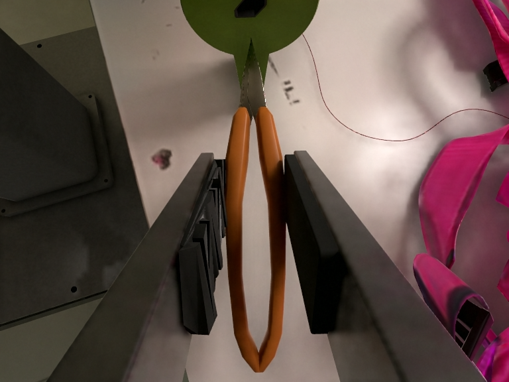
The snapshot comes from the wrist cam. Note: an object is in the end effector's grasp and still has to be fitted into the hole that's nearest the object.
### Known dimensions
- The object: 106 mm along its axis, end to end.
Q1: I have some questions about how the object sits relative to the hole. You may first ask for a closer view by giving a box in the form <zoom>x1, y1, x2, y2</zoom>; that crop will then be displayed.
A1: <zoom>170, 0, 320, 150</zoom>
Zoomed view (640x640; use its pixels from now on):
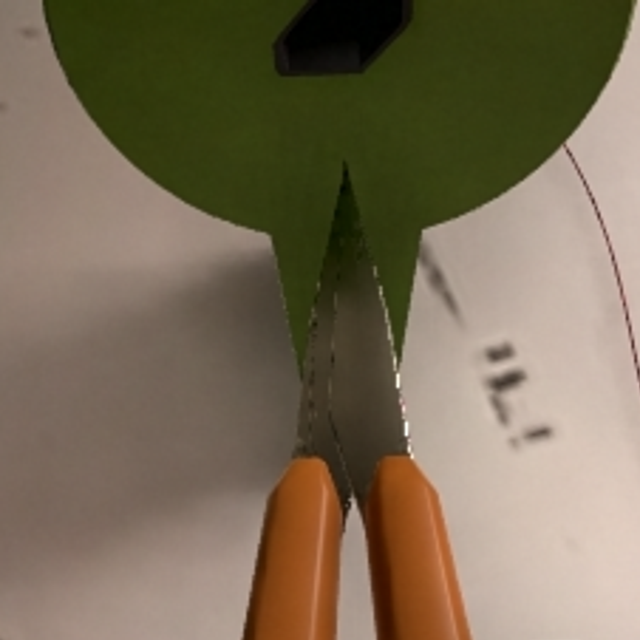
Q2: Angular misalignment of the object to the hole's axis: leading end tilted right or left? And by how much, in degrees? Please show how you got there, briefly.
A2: Leading end at (344,168)
30 mm back along its center line: (354,515)
If it were straight, that would be at (355,495)
The difference has a component of 2.3 px left
At about 13.01 px/mm, that's 2.3 / 13.01 = 0.2 mm
Its rear end leans asin(0.2 / 30) = 0° that way
Answer: 0°
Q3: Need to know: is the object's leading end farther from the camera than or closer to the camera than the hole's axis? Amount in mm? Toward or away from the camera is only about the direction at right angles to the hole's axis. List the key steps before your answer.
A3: Leading end at (344,168), hole at (341,32)
Gap along the axis ≈ 4.8 mm
Pushed straight in, it lands at (343,120)
Its miss has a component of 87.8 px farther from the camera
Scale that way ≈ 10.82 px/mm
Offset = 87.8 / 10.82 = 8.1 mm
Answer: 8.1 mm farther
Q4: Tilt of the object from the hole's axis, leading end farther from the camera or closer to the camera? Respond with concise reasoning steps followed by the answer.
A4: Leading end at (344,168)
30 mm back along its center line: (354,515)
If it were straight, that would be at (355,495)
The difference has a component of 22.1 px farther from the camera
At about 6.65 px/mm, that's 22.1 / 6.65 = 3.3 mm
Its rear end leans asin(3.3 / 30) = 6° that way, so its leading end points closer to the camera
Answer: Closer
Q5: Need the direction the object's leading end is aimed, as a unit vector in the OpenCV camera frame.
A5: [-0.03, -0.99, 0.15]
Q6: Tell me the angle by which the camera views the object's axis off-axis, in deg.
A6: 53
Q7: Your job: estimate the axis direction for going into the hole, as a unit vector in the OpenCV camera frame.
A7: [-0.03, -0.97, 0.26]
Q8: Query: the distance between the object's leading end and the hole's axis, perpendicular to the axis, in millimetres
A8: 8.1
